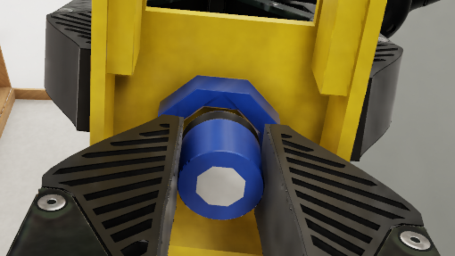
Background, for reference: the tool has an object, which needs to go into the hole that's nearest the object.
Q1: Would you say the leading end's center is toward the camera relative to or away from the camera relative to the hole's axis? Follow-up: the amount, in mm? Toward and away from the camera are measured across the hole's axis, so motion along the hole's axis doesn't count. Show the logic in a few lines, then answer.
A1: Leading end at (219, 139), hole at (216, 143)
Gap along the axis ≈ 4.4 mm
Pushed straight in, it lands at (219, 130)
Its miss has a component of 13.4 px toward the camera
Scale that way ≈ 2.86 px/mm
Offset = 13.4 / 2.86 = 4.7 mm
Final answer: 4.7 mm toward
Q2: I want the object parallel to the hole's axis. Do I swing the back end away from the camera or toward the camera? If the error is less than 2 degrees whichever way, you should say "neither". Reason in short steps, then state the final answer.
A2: If it were straight, the object would be seen about 36° from end-on
It's seen about 36° from end-on
Its back end leans 36 - 36 = 0°
Final answer: neither
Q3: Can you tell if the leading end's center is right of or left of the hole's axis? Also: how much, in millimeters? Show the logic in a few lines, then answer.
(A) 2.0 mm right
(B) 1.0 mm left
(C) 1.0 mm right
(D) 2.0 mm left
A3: Leading end at (219, 139), hole at (216, 143)
Gap along the axis ≈ 4.4 mm
Pushed straight in, it lands at (219, 130)
Its miss has a component of 3.4 px right
Scale that way ≈ 3.42 px/mm
Offset = 3.4 / 3.42 = 1.0 mm
Final answer: C
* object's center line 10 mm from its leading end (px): (220, 162)
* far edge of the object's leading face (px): (220, 169)
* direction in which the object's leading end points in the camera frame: [0.06, -0.37, 0.93]
